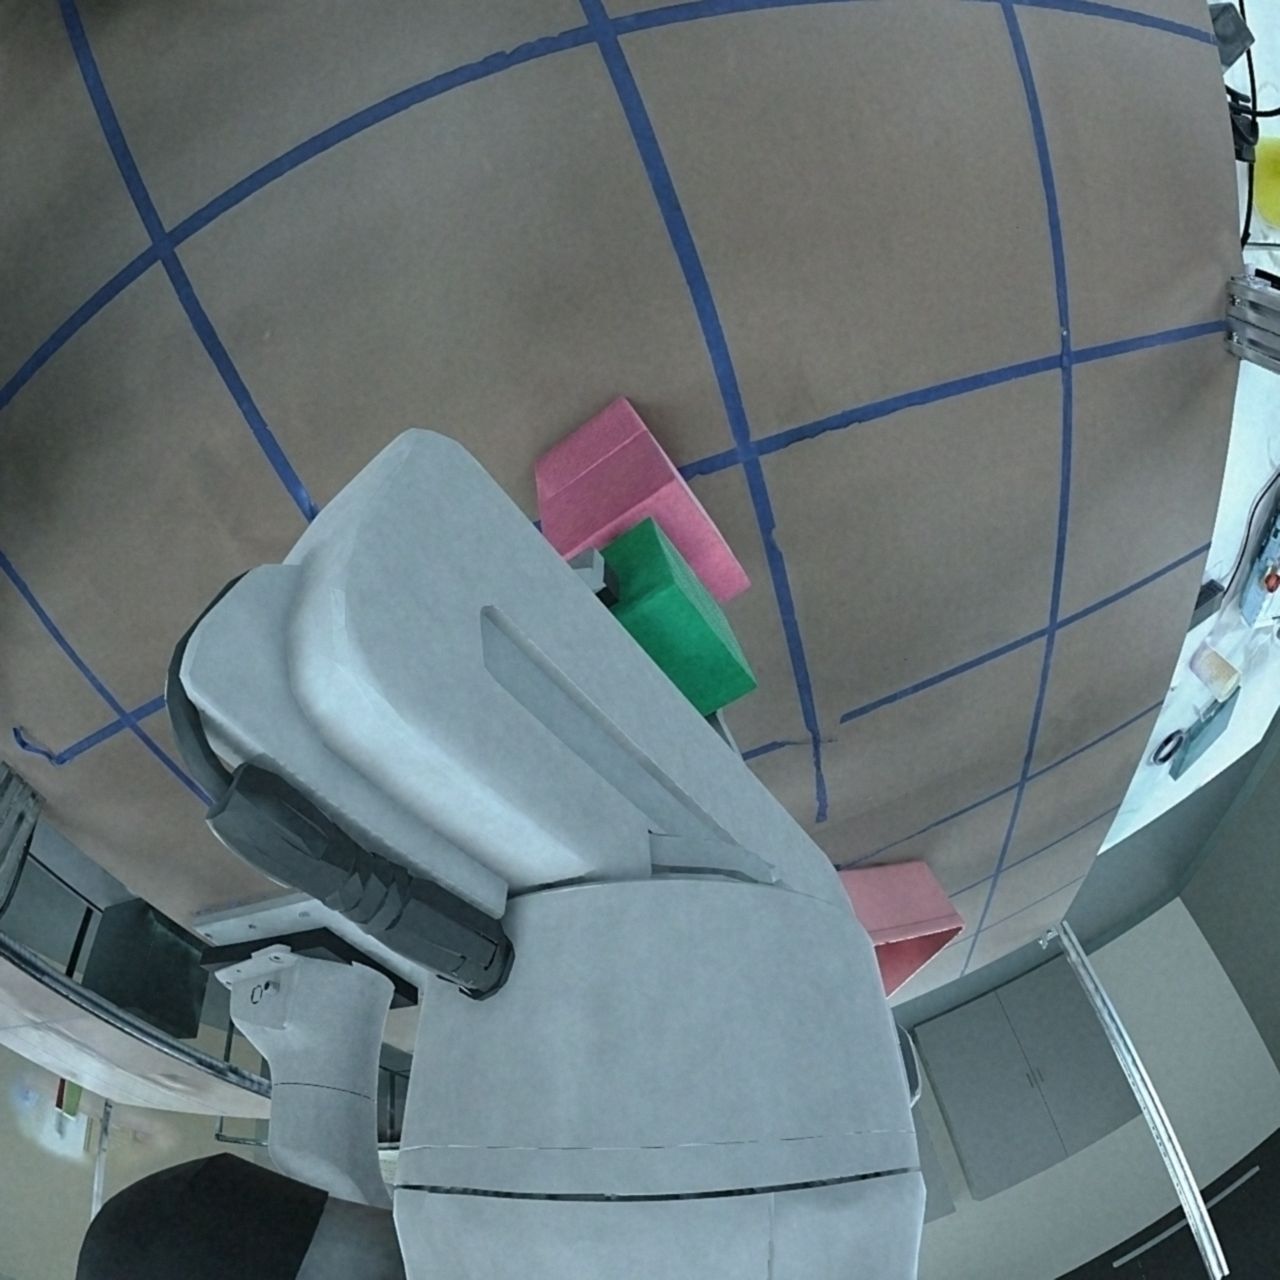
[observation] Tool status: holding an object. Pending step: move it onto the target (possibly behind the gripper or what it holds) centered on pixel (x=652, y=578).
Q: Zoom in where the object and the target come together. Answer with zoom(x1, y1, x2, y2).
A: zoom(430, 390, 870, 830)
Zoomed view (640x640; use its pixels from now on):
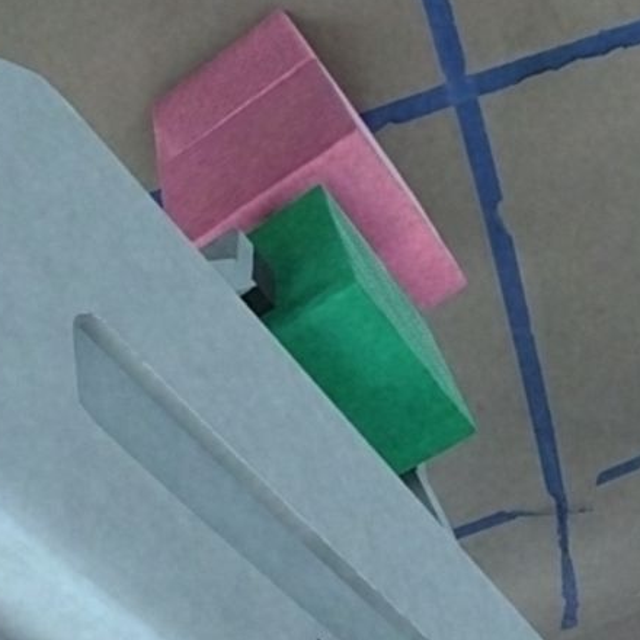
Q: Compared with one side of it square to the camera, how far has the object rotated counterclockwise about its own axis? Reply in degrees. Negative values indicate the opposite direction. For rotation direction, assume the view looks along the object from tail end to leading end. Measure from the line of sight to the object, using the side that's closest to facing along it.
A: 28
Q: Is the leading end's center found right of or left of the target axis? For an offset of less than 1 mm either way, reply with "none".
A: Left
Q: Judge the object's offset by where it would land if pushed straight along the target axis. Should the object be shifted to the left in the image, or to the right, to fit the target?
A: It should be shifted to the right.
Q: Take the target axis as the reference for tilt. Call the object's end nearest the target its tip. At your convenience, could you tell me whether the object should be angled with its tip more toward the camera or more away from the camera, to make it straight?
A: Toward
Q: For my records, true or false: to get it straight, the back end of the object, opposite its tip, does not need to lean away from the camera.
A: False
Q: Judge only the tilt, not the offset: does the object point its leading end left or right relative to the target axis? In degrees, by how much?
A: Right, 3°
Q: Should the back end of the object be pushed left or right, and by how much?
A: Right, 3°
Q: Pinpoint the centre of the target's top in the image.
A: (324, 273)
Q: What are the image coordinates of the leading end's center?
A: (290, 309)
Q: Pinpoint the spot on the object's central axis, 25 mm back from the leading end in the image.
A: (299, 361)
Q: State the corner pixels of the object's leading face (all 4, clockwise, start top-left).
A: (151, 301), (320, 181), (424, 317), (264, 421)
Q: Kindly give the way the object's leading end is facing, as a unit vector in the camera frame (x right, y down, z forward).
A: [-0.09, -0.53, 0.84]
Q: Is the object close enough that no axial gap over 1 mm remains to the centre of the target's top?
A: No
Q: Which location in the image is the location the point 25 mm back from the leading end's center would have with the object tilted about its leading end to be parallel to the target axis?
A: (306, 368)
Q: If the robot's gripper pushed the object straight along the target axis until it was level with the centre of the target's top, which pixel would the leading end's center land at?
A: (283, 284)
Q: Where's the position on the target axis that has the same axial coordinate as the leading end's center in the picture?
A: (332, 297)
